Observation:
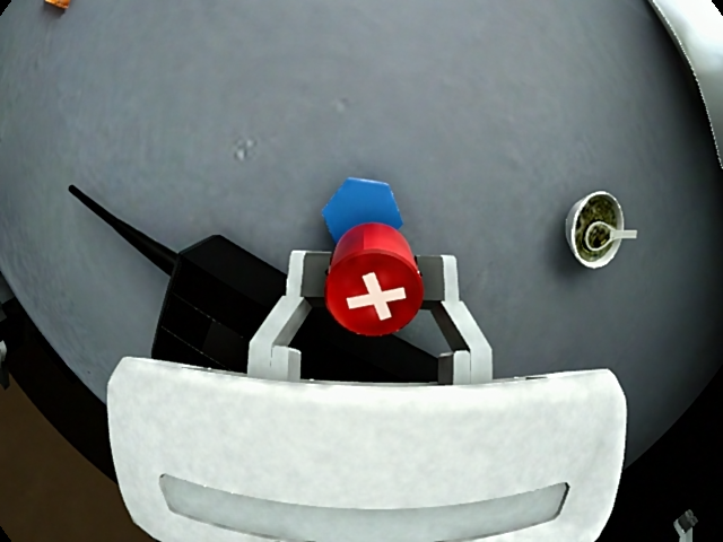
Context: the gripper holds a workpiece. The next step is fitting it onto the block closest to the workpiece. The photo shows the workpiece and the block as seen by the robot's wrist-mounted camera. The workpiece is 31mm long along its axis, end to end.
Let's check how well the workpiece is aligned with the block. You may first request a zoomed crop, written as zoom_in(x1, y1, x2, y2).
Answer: zoom_in(230, 110, 470, 350)
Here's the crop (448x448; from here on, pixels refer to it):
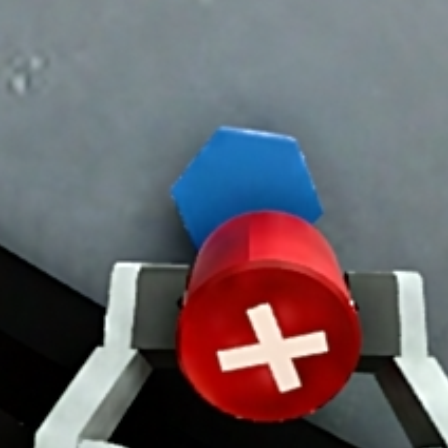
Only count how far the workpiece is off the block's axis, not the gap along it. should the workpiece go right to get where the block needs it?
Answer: no
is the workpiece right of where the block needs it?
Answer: yes
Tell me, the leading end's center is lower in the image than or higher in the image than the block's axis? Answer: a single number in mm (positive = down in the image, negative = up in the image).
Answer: 16.6
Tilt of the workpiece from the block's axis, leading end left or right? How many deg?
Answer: right, 1°
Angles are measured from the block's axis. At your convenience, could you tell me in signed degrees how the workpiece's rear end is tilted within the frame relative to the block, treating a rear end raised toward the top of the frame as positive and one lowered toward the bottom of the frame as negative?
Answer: -5°
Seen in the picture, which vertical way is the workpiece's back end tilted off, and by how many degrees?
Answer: Down, 5°
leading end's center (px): (266, 280)
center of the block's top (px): (247, 201)
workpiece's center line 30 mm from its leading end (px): (268, 347)
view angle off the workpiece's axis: 22°
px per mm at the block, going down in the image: 4.7
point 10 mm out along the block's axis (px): (247, 208)
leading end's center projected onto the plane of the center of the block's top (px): (265, 276)
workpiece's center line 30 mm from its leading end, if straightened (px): (272, 332)
